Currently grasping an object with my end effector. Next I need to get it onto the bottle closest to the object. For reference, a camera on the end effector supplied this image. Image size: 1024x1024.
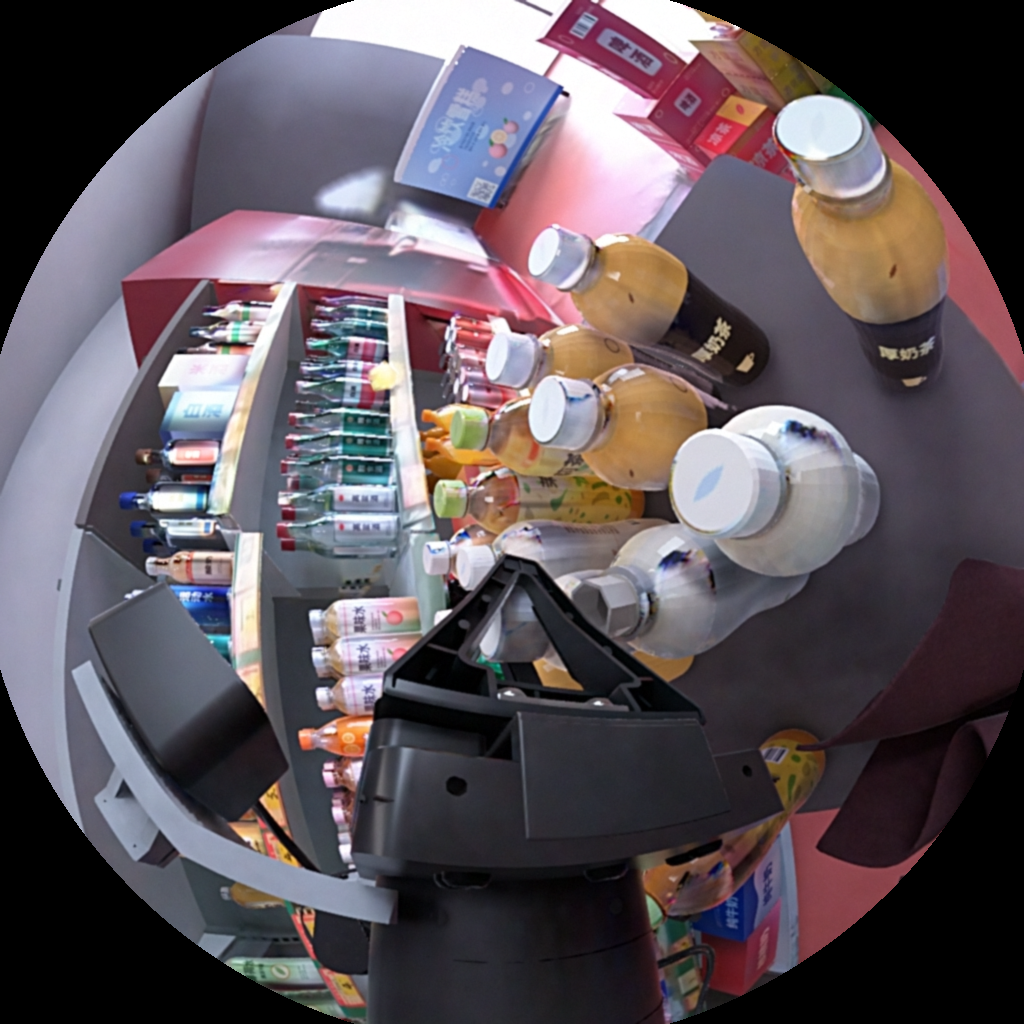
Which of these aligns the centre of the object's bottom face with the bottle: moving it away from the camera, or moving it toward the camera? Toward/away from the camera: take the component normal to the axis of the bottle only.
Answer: Toward

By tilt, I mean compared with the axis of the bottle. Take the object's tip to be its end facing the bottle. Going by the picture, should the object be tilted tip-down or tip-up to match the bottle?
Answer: tip-up

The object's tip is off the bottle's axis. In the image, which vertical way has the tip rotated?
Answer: Down
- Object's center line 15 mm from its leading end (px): (496, 619)
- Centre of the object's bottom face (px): (534, 619)
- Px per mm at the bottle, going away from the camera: 1.6
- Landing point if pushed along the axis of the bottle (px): (582, 611)
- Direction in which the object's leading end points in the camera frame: [0.93, 0.12, 0.36]
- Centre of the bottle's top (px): (588, 610)

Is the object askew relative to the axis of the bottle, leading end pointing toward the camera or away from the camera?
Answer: Toward

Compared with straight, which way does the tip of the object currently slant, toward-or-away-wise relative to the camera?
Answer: Toward the camera
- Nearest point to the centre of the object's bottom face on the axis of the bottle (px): (540, 619)
